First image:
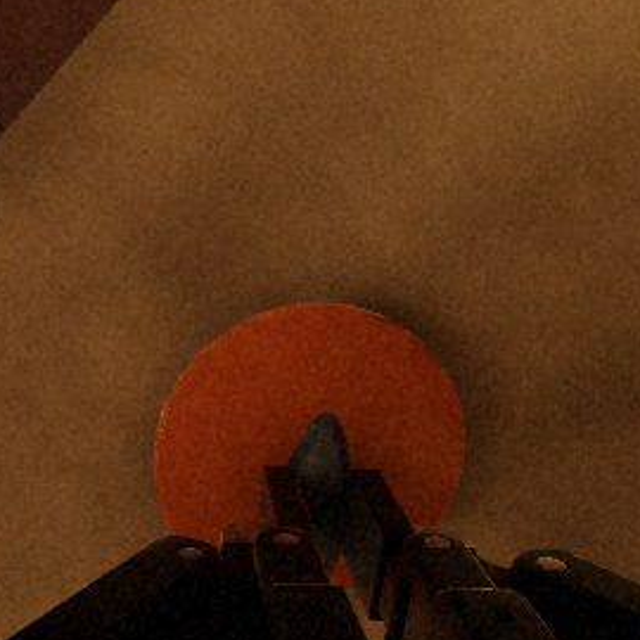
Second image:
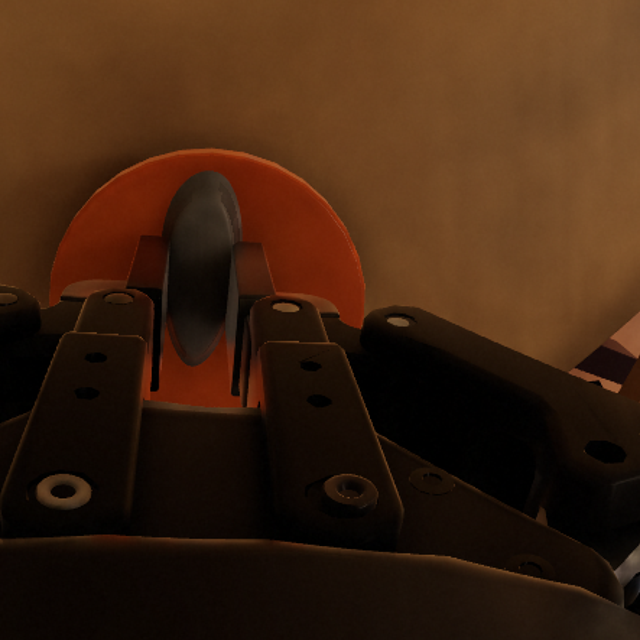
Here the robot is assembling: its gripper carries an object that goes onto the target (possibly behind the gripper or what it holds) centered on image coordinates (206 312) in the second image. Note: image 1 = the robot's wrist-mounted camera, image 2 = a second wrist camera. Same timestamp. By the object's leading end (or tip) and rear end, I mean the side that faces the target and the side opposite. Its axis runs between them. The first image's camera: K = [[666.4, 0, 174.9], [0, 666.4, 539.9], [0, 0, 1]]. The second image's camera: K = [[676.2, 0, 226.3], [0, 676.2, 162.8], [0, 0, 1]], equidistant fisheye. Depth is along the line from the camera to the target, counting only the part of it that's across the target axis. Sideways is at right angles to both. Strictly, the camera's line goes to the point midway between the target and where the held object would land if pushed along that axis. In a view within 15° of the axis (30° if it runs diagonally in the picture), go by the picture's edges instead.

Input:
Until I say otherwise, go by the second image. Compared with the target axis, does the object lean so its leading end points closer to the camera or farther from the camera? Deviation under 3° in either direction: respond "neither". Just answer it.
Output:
neither
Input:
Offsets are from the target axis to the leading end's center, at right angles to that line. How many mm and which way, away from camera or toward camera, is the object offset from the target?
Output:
10.3 mm toward the camera.
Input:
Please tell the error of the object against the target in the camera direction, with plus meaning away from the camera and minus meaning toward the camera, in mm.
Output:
-10.3 mm
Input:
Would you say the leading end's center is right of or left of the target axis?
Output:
left
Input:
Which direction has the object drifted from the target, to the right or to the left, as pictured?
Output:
It has drifted to the left.
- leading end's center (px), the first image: (313, 508)
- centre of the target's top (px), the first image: (308, 469)
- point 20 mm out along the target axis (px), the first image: (324, 501)
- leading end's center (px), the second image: (200, 274)
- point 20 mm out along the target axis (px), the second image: (205, 350)
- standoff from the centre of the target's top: 0.9 mm
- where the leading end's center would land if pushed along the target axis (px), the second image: (200, 273)
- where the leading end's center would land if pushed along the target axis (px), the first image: (312, 507)
